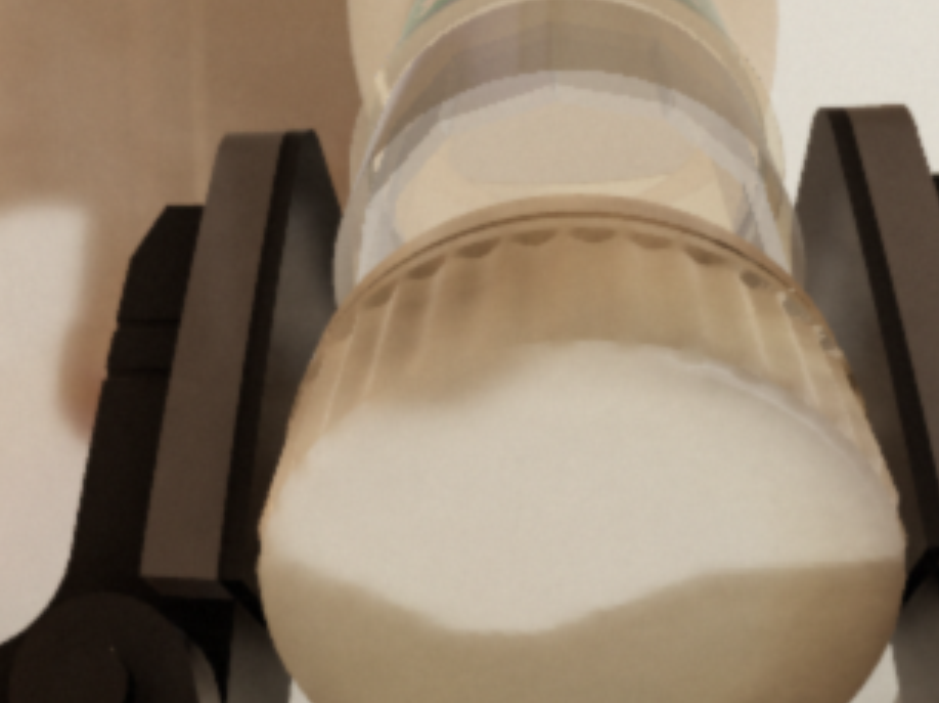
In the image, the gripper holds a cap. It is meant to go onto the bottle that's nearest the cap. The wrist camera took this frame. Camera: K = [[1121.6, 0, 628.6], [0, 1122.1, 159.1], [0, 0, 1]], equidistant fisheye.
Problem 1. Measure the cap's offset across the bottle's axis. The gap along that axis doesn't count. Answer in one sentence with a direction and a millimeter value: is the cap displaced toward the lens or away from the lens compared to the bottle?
It is displaced 5.9 mm away from the lens.

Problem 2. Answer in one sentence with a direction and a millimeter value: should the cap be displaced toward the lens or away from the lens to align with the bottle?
It should be displaced 5.9 mm toward the lens.

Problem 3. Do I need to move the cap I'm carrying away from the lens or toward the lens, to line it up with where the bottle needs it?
I need to move it toward the lens.

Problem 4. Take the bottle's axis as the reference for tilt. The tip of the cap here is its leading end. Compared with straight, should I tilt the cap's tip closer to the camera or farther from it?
Closer to the camera.

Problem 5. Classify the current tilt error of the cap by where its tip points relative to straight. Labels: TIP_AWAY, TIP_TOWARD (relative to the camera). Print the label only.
TIP_AWAY

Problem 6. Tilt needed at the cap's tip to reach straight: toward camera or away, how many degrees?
Toward, 5°
